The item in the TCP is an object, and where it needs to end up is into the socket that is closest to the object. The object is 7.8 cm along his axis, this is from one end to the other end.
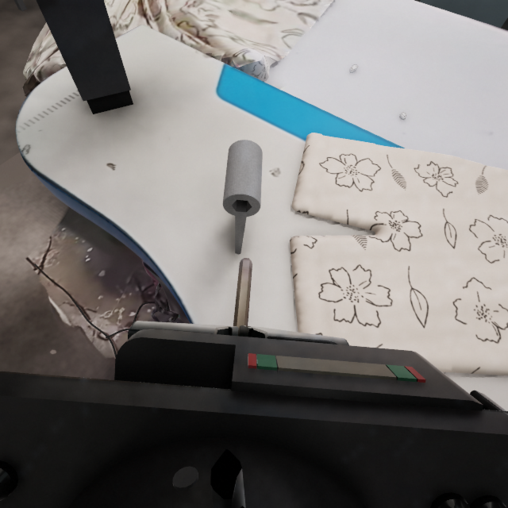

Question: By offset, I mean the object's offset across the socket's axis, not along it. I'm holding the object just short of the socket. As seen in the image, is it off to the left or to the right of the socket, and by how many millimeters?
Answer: To the right, 4 mm
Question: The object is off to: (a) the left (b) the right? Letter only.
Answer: b
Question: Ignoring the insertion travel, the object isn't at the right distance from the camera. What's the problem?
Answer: It's too far from the camera.
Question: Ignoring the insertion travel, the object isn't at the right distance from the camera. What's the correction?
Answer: Bring it closer to the camera.
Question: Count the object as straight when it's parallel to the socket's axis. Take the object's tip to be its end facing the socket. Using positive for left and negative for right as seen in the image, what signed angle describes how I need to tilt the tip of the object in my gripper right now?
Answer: 1.5°
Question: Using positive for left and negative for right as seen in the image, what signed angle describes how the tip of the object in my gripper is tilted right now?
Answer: -1.5°
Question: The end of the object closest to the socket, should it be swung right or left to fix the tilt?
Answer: It should be swung left.
